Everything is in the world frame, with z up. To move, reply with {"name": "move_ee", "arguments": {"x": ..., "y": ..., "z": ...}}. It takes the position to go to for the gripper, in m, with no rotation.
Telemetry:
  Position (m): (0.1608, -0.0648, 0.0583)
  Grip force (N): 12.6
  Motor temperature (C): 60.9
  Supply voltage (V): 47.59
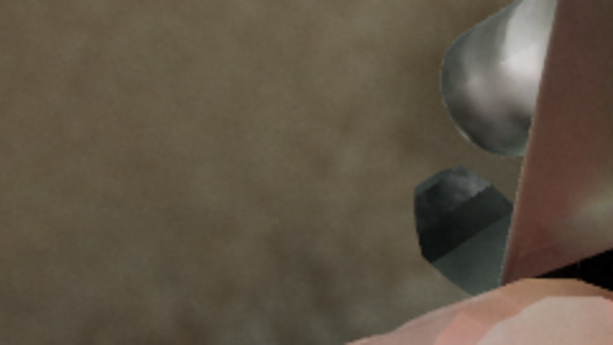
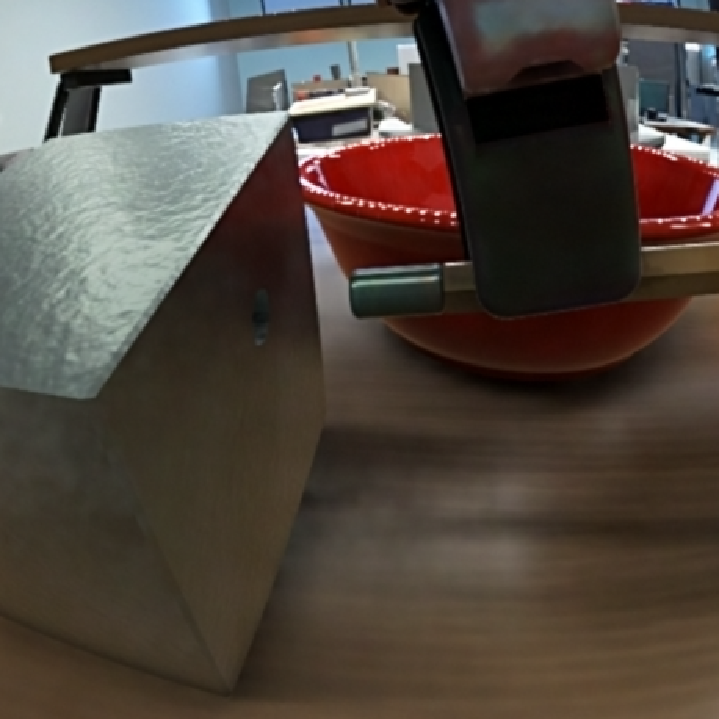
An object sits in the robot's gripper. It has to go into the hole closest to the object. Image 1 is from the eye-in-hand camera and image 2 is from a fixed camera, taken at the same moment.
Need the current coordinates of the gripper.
(0.1608, -0.0648, 0.0583)

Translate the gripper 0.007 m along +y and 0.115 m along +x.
{"name": "move_ee", "arguments": {"x": 0.2758, "y": -0.0578, "z": 0.0583}}
